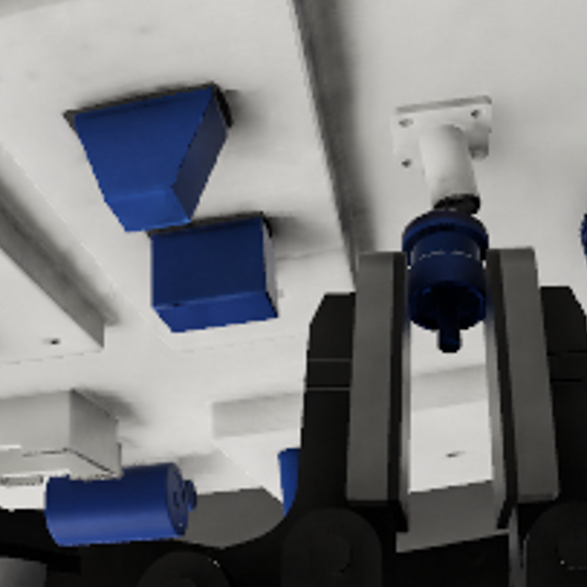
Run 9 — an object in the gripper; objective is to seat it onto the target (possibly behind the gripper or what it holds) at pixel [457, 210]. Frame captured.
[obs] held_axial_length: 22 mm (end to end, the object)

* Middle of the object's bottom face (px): (444, 237)
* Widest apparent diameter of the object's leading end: 87 px
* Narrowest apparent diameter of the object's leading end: 58 px
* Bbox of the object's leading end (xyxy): [401, 207, 487, 265]
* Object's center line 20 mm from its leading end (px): (449, 337)
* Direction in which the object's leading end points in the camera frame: [-0.01, -0.78, 0.62]
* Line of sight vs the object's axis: 48°
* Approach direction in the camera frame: [-0.15, -0.89, 0.43]
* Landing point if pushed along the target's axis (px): (440, 214)
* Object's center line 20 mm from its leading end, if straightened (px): (466, 349)
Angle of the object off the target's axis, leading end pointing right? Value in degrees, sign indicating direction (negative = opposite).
6
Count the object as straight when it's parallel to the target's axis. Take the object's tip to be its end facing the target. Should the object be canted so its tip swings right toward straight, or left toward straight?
Left
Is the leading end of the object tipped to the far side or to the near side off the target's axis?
Far side
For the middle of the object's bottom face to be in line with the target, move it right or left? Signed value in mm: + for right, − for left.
3.0
